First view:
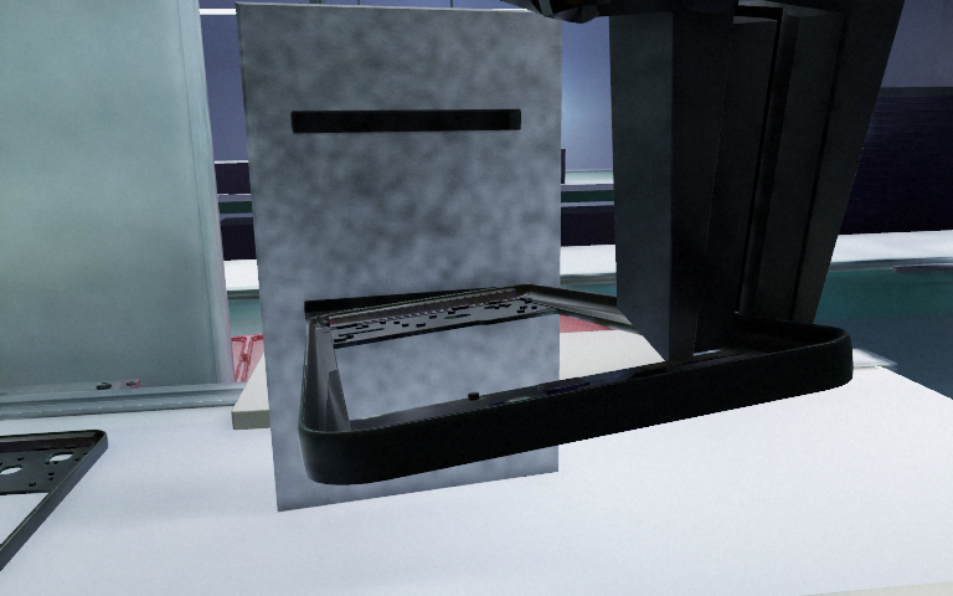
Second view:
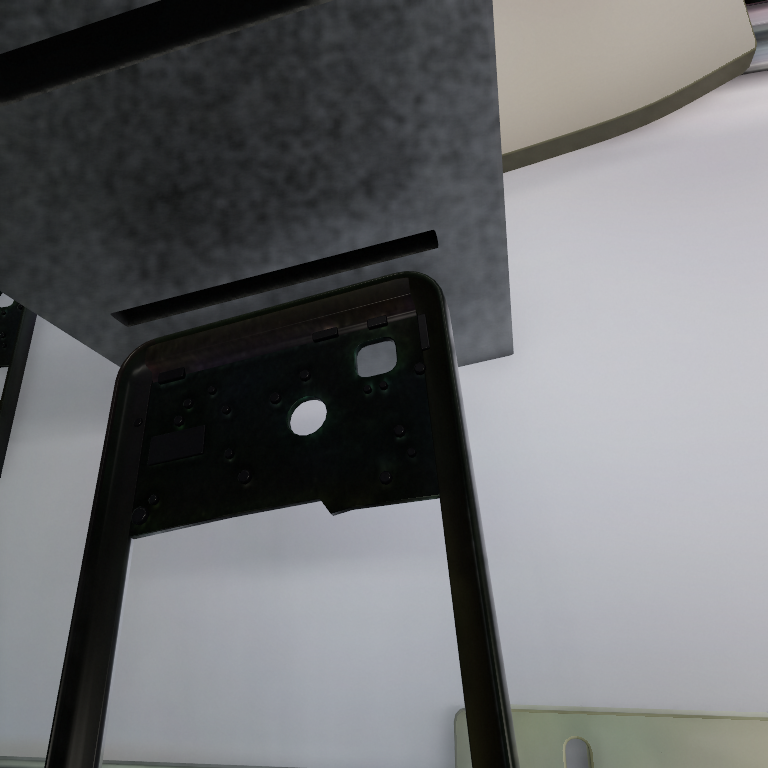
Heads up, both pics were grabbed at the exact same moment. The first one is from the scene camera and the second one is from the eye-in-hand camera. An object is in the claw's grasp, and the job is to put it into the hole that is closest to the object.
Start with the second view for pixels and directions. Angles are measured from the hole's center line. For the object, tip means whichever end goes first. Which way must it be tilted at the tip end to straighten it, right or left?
left
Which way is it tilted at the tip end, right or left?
right
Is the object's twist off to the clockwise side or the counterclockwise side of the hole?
counterclockwise
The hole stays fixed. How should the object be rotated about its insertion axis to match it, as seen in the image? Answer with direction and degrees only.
clockwise 5 degrees
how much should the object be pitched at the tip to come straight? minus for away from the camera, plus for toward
+7°
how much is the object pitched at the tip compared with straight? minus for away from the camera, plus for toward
-7°
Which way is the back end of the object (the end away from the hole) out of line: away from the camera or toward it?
Toward it
